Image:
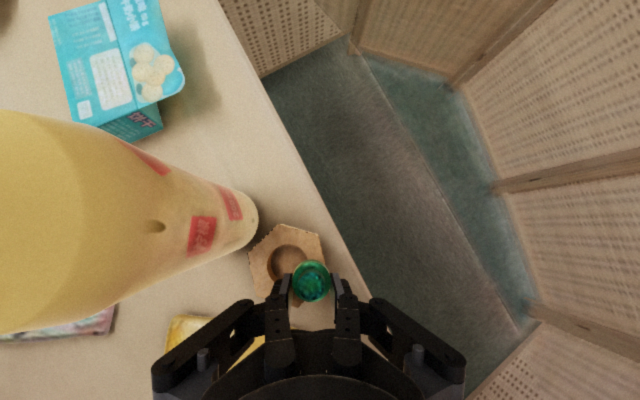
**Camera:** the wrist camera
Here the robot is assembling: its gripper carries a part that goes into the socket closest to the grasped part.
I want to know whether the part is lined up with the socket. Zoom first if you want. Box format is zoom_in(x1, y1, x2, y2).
zoom_in(250, 220, 410, 380)
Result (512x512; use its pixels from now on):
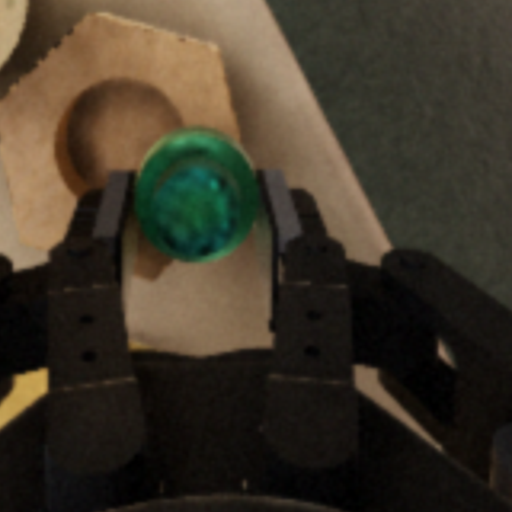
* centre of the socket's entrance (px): [120, 145]
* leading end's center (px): [196, 184]
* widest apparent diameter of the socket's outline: 136 px
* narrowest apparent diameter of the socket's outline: 131 px
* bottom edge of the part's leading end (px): [196, 245]
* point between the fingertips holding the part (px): [196, 216]
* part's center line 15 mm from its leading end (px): [196, 198]
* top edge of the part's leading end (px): [197, 124]
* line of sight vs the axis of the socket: 11 deg

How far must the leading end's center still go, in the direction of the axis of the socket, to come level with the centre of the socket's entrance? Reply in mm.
Can't tell exactly from nearly end-on: about 0 to 9 mm. A side view would help.
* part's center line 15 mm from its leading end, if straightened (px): [195, 198]
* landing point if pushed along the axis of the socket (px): [197, 182]

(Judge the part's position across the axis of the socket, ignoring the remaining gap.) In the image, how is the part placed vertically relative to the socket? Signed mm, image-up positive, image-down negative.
-10 mm

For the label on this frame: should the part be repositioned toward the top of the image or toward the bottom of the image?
Top

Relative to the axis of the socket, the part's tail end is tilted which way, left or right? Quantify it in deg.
1 deg right
